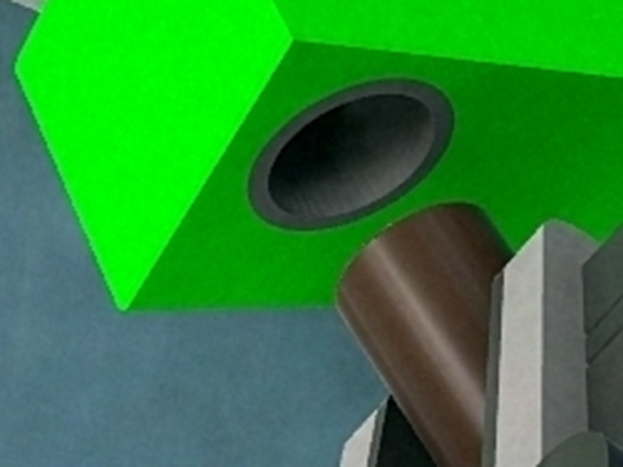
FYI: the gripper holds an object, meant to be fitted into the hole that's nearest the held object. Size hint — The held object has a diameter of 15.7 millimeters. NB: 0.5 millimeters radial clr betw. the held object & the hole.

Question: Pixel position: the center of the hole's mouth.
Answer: (352, 158)

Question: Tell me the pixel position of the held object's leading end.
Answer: (413, 262)

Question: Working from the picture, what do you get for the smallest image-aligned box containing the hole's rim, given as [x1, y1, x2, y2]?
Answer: [268, 93, 435, 217]

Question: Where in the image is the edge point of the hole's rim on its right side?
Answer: (433, 115)

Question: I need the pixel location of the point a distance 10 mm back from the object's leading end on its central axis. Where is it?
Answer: (469, 348)

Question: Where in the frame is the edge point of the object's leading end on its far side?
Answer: (433, 299)

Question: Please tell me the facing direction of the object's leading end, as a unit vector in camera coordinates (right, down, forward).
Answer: [-0.50, -0.77, 0.40]

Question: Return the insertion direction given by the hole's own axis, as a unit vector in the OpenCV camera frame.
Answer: [-0.44, -0.81, 0.40]

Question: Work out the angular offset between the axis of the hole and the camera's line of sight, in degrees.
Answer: 57

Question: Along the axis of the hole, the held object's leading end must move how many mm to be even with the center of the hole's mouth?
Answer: 13.2 mm

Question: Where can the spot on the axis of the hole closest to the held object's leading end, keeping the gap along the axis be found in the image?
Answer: (412, 269)

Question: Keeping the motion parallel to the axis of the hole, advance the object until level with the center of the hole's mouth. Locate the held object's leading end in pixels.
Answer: (353, 150)

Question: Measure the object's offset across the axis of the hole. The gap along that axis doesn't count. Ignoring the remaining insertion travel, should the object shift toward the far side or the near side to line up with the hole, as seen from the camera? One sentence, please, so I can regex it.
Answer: It should shift toward the far side.

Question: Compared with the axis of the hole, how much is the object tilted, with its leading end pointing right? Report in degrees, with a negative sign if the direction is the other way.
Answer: -4

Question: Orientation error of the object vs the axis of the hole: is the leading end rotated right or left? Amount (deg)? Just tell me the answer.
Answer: 4° left

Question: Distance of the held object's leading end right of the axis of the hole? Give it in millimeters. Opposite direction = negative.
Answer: +0.4

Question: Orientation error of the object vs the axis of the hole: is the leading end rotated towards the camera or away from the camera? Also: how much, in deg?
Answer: 0°

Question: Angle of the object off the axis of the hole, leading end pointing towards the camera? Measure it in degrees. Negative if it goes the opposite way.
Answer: 0
